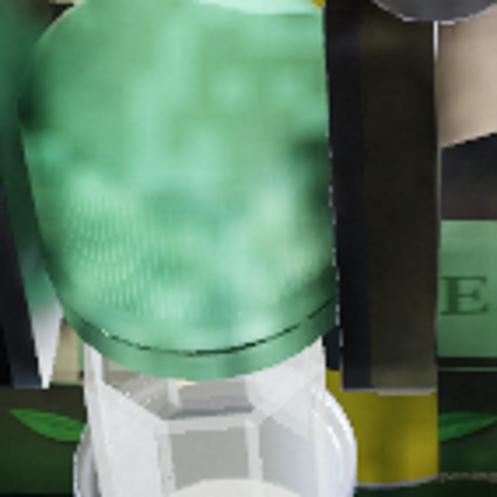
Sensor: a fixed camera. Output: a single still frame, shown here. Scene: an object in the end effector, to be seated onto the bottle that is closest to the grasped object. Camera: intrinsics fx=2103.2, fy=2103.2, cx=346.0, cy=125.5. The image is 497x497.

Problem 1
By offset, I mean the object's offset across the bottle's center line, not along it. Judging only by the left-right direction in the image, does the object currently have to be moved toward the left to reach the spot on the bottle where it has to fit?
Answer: Yes

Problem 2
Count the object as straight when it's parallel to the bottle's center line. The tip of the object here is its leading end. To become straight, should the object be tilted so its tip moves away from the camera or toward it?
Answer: It should be tilted so its tip moves toward the camera.

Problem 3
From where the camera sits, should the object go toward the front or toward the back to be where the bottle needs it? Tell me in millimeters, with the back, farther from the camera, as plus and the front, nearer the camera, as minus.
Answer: -3 mm
